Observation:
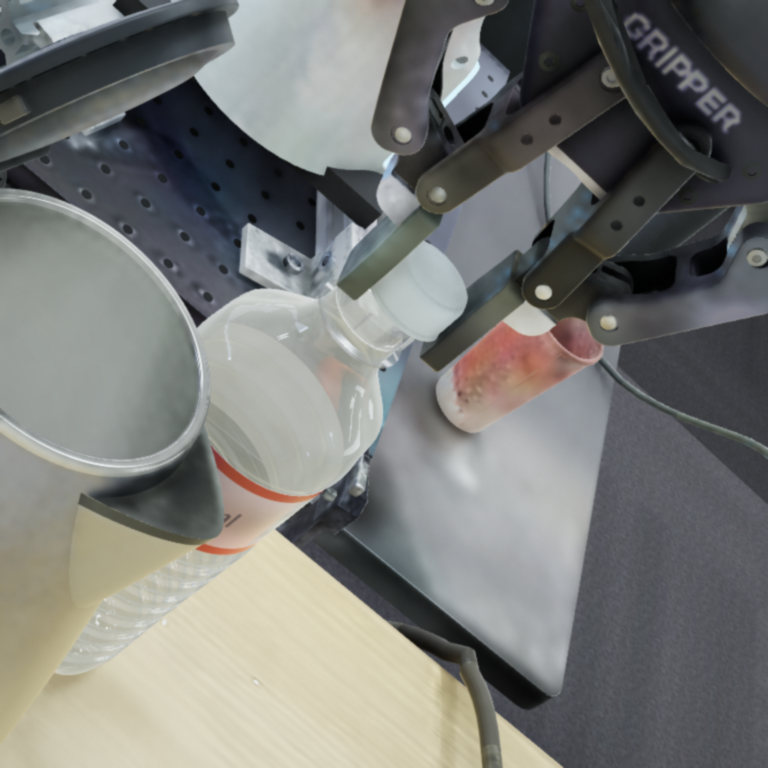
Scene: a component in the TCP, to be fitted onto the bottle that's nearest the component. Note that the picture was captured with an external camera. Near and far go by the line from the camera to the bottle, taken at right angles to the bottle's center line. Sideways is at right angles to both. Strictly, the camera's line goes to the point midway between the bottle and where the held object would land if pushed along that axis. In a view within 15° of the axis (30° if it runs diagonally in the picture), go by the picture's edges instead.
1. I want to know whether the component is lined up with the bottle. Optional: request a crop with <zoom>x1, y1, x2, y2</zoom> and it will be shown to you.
<zoom>340, 220, 510, 390</zoom>
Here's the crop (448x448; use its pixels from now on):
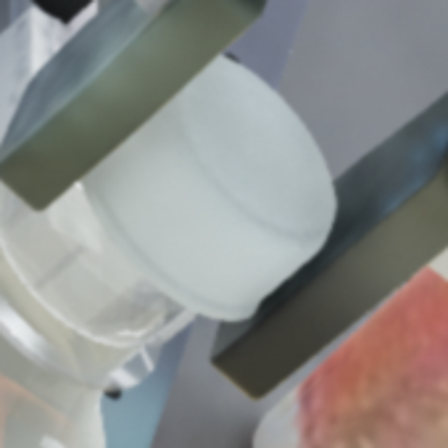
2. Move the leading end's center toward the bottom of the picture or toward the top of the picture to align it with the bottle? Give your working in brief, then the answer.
Leading end at (174, 209), bottle at (122, 213)
Gap along the axis ≈ 6.1 mm
Pushed straight on, it lands at (138, 240)
Its miss has a component of 30.9 px toward the bottom of the picture
Scale that way ≈ 9.2 px/mm
Offset = 30.9 / 9.2 = 3.4 mm
Final answer: Up
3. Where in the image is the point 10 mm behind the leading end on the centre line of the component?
(236, 157)
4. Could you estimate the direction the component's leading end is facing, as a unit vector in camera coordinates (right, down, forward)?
[-0.65, 0.52, 0.55]
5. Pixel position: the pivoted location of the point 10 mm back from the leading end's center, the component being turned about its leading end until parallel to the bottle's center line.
(236, 156)
